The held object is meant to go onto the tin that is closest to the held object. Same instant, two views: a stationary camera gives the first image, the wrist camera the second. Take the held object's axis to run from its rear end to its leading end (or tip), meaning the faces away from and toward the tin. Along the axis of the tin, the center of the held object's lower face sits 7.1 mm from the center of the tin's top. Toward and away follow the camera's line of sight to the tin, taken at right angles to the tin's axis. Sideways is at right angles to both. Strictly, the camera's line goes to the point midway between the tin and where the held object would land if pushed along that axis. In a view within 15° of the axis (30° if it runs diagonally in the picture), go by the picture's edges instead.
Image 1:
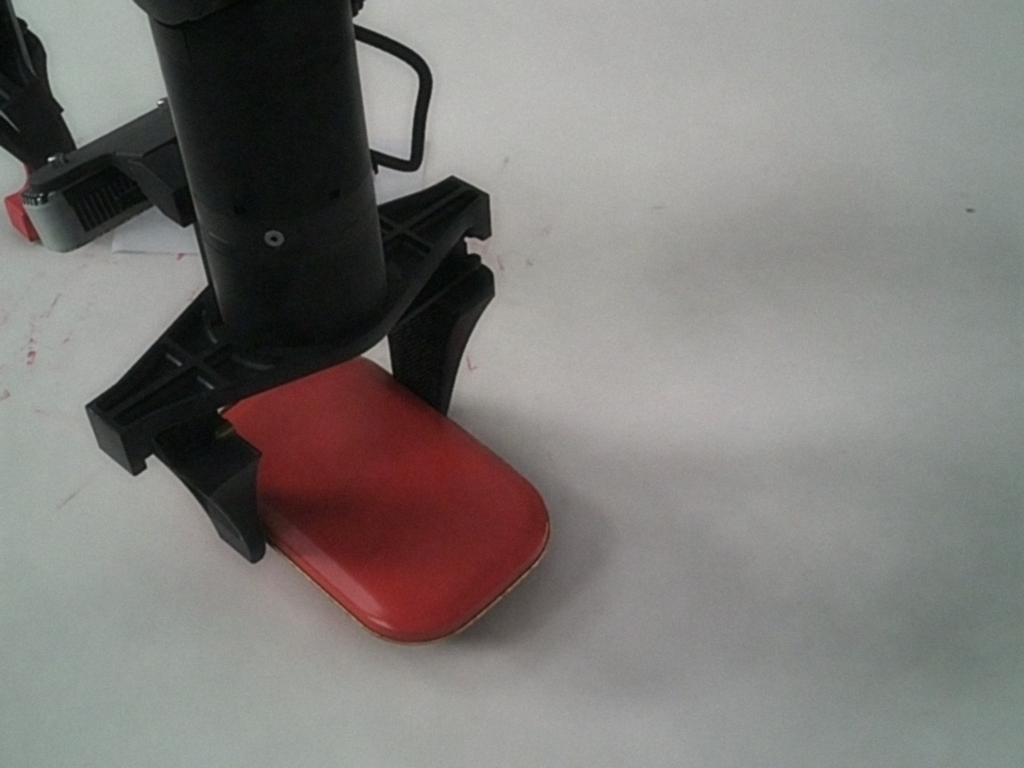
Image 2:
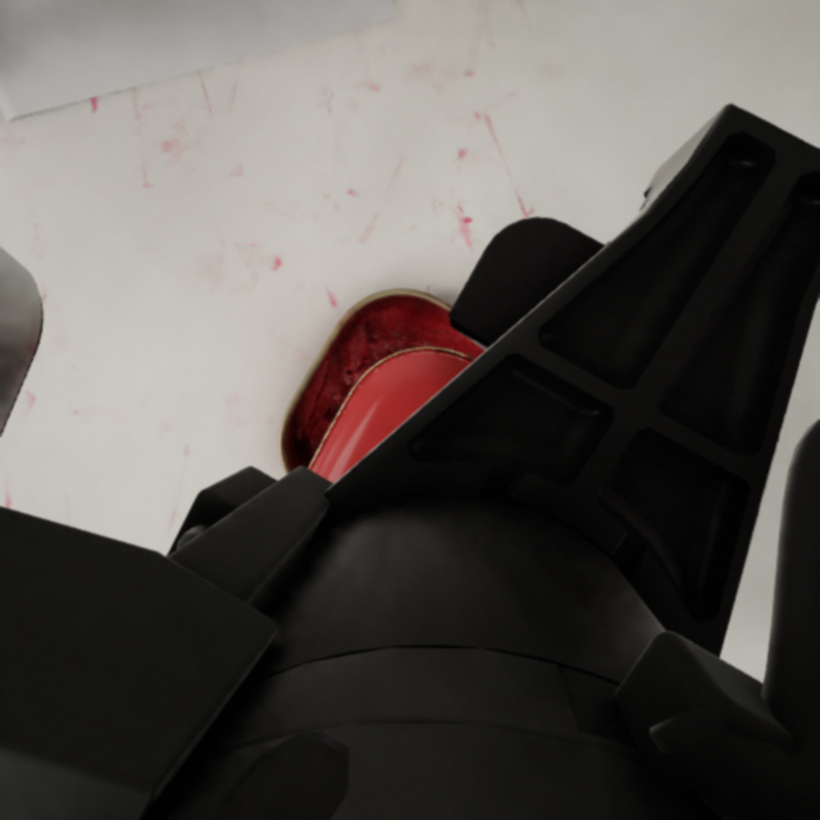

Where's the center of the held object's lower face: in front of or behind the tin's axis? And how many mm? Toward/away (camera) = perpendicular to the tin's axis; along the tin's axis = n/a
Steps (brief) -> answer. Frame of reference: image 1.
Image 1: leading end at (373, 492), tin at (366, 462)
Image 2: leading end at (512, 537), tin at (480, 470)
Let g be the gap along the axis, d the offset away from image 1's camera, and s the offset to the right in image 1
s ≈ 1.5 mm
In image 1 it looks -11.5 mm out along the axis: 0.68 g + 0.73 d = -11.5
In image 2 it looks 23.4 mm out along the axis: 0.24 g - 0.97 d + 0.03 s = 23.4
Solving: g = 7.1 mm, d = -22.3 mm
Answer: In front, 22.3 mm

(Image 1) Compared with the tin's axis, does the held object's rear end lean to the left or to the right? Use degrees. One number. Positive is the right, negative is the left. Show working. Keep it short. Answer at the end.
Leading end at (373, 492)
10 mm back along its center line: (371, 476)
If it were straight, that would be at (371, 474)
The difference has a component of 0.0 px to the left
At about 2.7 px/mm, that's 0.0 / 2.7 = 0.0 mm
Its rear end leans asin(0.0 / 10) = 0° that way
Answer: 0

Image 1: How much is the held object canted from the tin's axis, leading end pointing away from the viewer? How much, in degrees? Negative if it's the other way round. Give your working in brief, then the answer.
Leading end at (373, 492)
10 mm back along its center line: (371, 476)
If it were straight, that would be at (371, 474)
The difference has a component of 1.6 px toward the viewer
At about 1.98 px/mm, that's 1.6 / 1.98 = 0.8 mm
Its rear end leans asin(0.8 / 10) = 5° that way, so its leading end points away from the viewer
Answer: 5

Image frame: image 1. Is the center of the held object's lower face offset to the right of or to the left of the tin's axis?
Right

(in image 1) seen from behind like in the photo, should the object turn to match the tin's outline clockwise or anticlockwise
clockwise

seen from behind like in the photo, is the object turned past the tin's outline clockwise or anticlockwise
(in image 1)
anticlockwise
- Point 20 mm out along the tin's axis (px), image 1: (362, 427)
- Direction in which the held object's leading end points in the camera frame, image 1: [-0.02, 0.66, 0.75]
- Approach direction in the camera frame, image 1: [-0.01, 0.72, 0.69]
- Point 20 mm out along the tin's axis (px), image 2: (487, 486)
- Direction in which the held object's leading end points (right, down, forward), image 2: [0.02, -0.17, 0.99]
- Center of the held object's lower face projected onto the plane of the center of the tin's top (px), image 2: (509, 530)
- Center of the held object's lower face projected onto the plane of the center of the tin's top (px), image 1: (374, 504)

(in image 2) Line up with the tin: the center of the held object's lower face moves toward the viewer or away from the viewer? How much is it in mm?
Toward, 22.3 mm

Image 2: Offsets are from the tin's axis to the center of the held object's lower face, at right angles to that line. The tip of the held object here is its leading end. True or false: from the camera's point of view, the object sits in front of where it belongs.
False
